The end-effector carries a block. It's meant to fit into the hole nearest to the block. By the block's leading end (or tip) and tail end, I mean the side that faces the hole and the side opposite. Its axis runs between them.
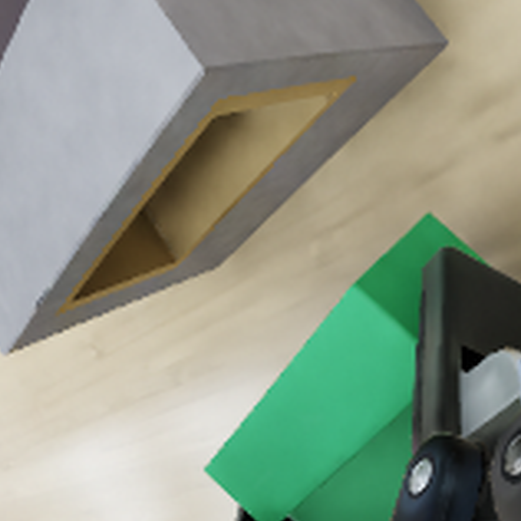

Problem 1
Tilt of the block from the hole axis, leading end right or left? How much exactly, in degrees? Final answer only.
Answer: 15° left
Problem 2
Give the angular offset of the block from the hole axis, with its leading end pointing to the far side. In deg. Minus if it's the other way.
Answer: 1
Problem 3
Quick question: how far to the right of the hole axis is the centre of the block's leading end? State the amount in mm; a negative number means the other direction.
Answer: 3.5
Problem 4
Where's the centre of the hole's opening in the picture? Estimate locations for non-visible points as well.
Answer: [192, 204]
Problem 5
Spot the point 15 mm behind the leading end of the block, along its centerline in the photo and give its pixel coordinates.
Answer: [366, 404]
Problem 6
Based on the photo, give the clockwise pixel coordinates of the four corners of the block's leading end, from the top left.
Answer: [351, 284], [430, 209], [280, 392], [200, 471]
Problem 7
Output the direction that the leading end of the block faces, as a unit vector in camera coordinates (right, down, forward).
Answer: [-0.73, -0.66, 0.14]
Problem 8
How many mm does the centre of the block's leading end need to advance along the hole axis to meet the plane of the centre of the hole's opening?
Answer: 37.0 mm
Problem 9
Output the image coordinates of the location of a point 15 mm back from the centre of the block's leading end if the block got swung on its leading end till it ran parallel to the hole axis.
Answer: [350, 417]
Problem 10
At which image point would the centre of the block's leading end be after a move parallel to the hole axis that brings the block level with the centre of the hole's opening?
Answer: [205, 192]
